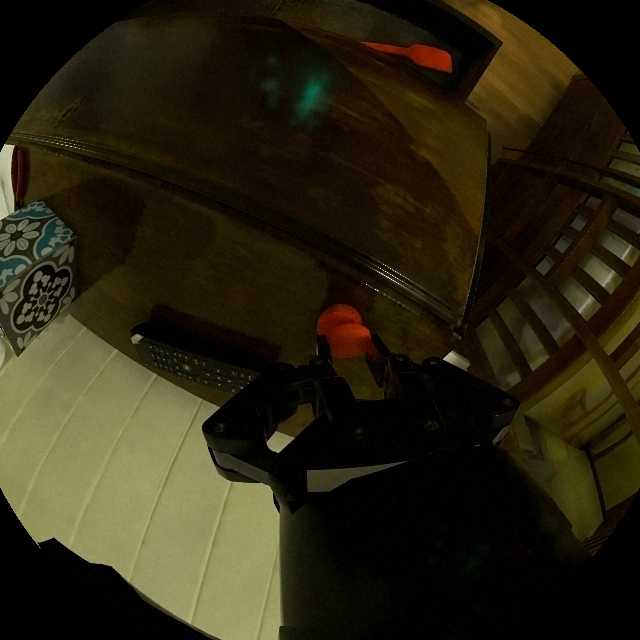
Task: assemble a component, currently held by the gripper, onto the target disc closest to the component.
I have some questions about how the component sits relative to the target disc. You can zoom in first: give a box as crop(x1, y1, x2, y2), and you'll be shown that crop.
crop(300, 270, 400, 370)
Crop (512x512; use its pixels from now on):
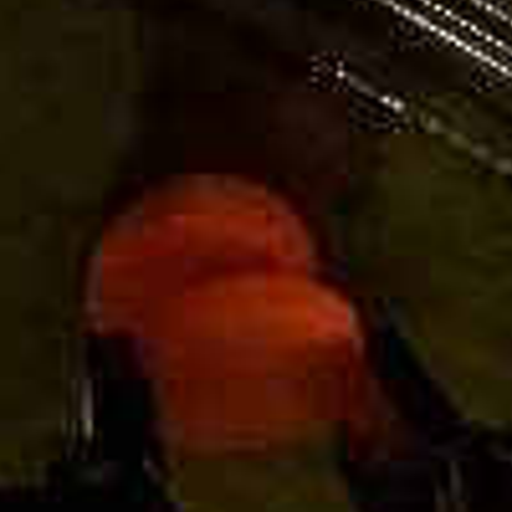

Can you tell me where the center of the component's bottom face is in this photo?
[242, 345]

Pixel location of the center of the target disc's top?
[195, 306]

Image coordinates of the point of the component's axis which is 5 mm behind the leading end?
[246, 375]

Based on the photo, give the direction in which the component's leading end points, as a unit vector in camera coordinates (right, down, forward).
[-0.04, -0.77, 0.64]

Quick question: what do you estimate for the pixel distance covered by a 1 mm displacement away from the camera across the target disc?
5.3

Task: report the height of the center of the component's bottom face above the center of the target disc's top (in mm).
14 mm

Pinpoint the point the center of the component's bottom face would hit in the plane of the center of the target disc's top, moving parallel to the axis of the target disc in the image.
[247, 281]

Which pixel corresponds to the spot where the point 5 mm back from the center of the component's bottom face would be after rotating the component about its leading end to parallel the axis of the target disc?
[240, 369]

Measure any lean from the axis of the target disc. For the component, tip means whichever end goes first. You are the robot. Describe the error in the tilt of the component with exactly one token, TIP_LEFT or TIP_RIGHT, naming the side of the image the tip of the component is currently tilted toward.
TIP_LEFT

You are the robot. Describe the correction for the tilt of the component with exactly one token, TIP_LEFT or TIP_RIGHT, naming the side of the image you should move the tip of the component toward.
TIP_RIGHT

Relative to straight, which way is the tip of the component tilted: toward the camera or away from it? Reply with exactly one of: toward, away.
toward

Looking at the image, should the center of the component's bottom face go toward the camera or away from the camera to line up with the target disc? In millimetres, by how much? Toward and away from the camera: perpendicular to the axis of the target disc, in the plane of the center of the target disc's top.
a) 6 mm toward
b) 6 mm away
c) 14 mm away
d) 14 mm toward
b

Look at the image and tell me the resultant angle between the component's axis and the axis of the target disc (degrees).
16°
